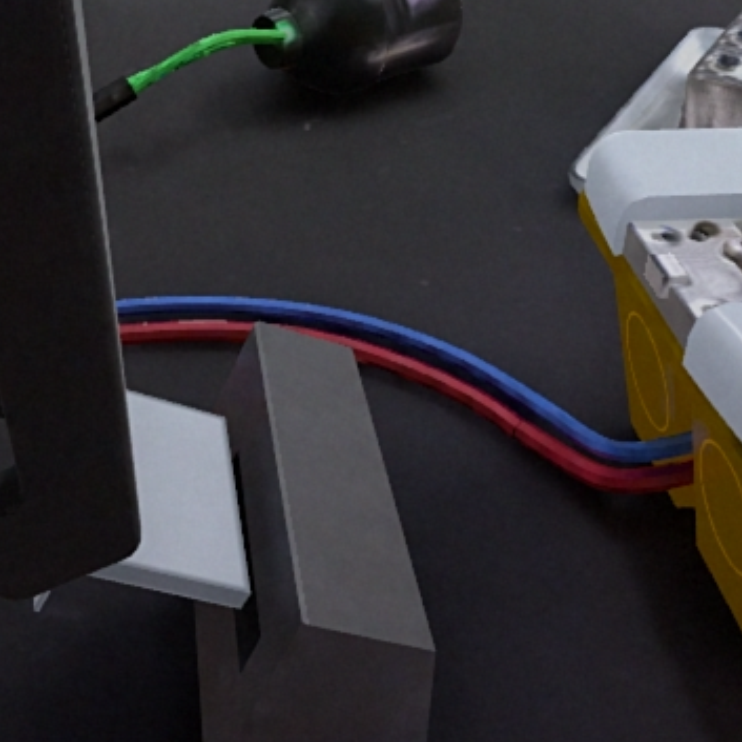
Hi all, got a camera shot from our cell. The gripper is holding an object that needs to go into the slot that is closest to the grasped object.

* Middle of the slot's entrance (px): x=239, y=552
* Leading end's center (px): x=232, y=505
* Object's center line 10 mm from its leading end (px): x=152, y=485
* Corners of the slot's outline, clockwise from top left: x=238, y=449, x=260, y=636, x=240, y=674, x=221, y=483
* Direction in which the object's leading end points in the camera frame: [0.87, 0.32, 0.38]
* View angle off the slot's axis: 72 degrees
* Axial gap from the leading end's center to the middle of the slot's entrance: 3.9 mm
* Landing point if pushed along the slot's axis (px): x=263, y=513

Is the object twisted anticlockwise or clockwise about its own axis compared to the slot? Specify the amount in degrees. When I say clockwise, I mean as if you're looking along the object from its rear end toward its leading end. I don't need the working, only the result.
3 degrees clockwise

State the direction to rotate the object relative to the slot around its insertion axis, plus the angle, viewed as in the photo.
counterclockwise, 3°

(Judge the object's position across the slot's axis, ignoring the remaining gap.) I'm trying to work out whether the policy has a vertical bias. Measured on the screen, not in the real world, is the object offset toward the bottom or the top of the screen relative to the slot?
Top

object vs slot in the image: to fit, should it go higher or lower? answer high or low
low

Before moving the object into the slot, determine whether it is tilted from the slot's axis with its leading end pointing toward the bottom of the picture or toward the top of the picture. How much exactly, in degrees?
1 degree down

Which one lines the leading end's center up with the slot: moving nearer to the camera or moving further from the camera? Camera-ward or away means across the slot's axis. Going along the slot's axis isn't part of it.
Further

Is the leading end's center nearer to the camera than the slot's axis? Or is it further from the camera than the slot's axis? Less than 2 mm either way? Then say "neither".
Nearer

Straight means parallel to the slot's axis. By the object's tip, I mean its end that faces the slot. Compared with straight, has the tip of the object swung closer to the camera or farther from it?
farther
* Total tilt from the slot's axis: 5 degrees
